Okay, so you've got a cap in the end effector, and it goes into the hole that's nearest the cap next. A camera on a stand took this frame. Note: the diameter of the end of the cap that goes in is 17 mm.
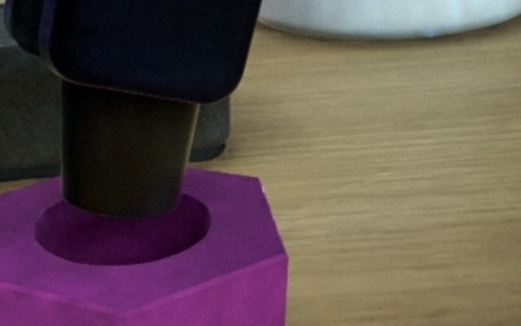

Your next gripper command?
Swing the cap's top 8.7° left and 6.3° towards the camera, pivoting on its bottom. Then slide it straight in.
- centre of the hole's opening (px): x=121, y=222
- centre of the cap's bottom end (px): x=119, y=198
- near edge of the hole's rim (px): x=124, y=265
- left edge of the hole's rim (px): x=33, y=229
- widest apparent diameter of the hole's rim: 177 px
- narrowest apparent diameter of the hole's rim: 79 px
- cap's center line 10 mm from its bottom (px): x=127, y=120
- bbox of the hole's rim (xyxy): [34, 185, 210, 265]
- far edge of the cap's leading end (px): x=117, y=180
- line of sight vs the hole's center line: 63.7°
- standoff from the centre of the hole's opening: 3 mm
